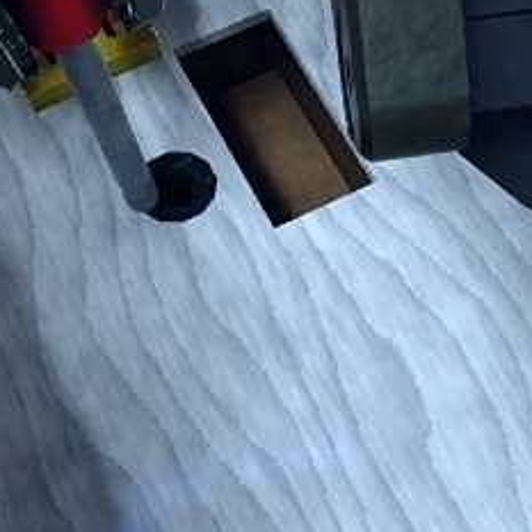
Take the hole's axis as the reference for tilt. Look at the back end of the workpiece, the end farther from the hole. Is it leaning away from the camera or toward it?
Toward it
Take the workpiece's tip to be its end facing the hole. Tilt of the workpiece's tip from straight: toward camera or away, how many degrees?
Away, 4°
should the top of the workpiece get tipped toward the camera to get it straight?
no
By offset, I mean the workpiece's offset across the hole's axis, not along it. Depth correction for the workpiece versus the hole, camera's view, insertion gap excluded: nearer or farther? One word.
farther
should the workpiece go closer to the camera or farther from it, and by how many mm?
farther from the camera, 2 mm
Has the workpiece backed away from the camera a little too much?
No
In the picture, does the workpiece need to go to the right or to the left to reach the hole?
It needs to go to the right.
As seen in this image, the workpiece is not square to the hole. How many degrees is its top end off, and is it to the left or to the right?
3 degrees, to the left
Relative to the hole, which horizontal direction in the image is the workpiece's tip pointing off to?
Right
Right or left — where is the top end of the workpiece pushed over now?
It is pushed over to the left.
